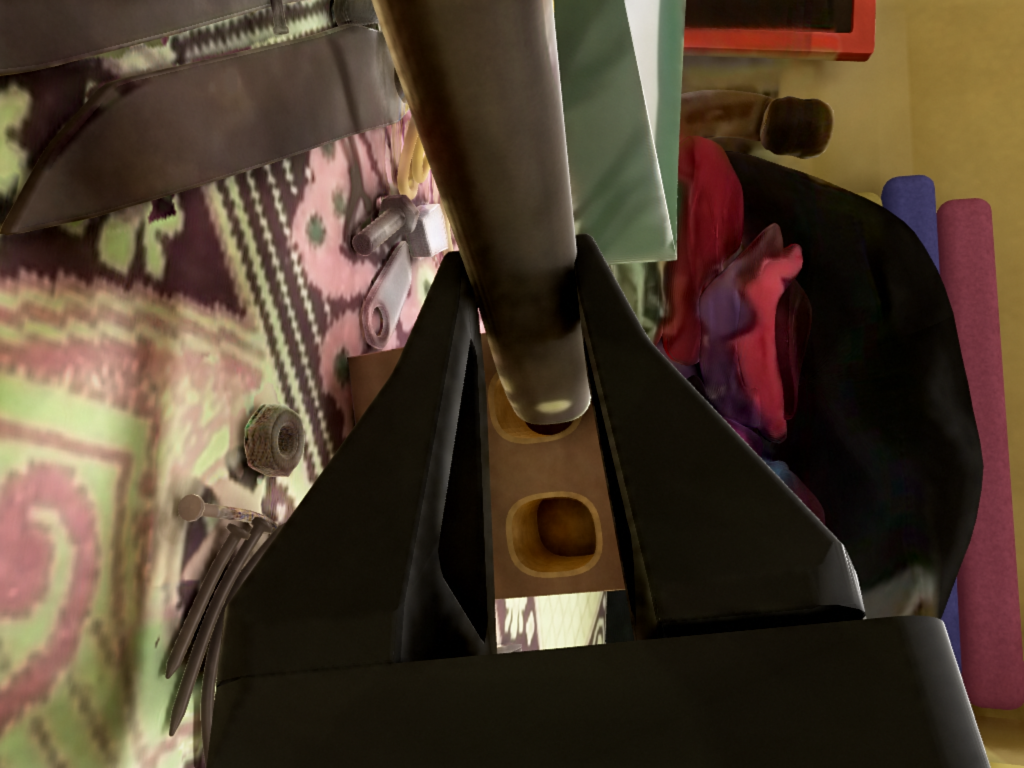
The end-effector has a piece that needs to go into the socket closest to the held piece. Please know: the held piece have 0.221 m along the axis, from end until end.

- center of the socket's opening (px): x=534, y=400
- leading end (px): x=551, y=394
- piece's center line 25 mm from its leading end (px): x=542, y=353
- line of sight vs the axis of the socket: 16°
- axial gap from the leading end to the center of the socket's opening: 2.9 mm
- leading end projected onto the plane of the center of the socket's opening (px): x=554, y=394
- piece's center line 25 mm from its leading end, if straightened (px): x=519, y=392

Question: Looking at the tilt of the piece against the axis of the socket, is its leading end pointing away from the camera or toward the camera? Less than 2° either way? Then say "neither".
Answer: away

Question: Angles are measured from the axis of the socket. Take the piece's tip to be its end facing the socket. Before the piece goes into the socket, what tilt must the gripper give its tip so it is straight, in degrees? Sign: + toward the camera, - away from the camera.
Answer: +10°

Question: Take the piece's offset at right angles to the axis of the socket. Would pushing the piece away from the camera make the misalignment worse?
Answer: No

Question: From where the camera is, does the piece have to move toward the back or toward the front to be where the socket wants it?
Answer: back

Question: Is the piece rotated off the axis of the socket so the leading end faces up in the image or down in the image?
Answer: down
